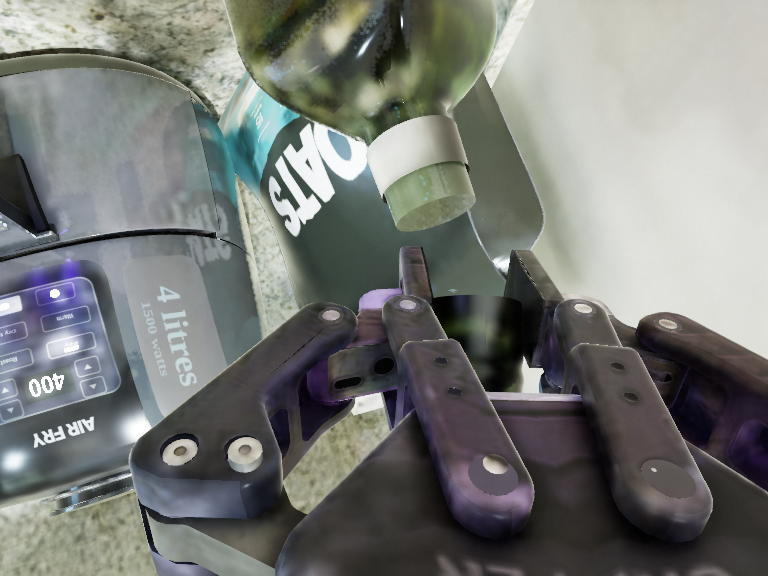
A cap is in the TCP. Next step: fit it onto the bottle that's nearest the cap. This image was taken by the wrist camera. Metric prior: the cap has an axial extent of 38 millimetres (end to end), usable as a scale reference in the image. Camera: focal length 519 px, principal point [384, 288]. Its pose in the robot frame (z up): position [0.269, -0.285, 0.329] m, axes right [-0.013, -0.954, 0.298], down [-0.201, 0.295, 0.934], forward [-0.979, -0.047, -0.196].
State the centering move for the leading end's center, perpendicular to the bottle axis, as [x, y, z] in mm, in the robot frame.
[-5.4, -0.5, 0.0]
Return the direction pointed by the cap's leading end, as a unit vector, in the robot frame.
[-0.02, -0.32, -0.95]
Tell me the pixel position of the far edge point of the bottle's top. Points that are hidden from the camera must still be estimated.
[439, 224]
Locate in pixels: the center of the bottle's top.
[435, 213]
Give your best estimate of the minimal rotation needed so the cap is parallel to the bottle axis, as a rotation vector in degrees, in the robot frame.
[19, -1, 0]
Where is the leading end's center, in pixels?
[469, 305]
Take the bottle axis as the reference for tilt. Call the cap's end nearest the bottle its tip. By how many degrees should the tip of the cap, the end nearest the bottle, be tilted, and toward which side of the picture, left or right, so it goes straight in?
18° to the left
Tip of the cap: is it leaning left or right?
Right.
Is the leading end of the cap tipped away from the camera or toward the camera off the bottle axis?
away
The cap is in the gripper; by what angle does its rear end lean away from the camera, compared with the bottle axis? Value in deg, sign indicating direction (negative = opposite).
-5
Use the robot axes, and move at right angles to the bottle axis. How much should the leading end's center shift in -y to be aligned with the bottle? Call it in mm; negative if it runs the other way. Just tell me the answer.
1
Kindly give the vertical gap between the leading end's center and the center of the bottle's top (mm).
32
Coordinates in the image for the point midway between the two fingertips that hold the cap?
[463, 273]
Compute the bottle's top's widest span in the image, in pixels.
85
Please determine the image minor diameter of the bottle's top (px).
25
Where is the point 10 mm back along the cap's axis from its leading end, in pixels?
[470, 338]
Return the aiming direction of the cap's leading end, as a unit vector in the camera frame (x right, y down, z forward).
[0.03, -0.98, 0.22]
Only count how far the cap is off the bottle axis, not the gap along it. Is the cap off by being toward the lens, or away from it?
Toward the lens, 5 mm.
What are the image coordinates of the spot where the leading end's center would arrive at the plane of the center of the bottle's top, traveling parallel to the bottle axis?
[435, 208]
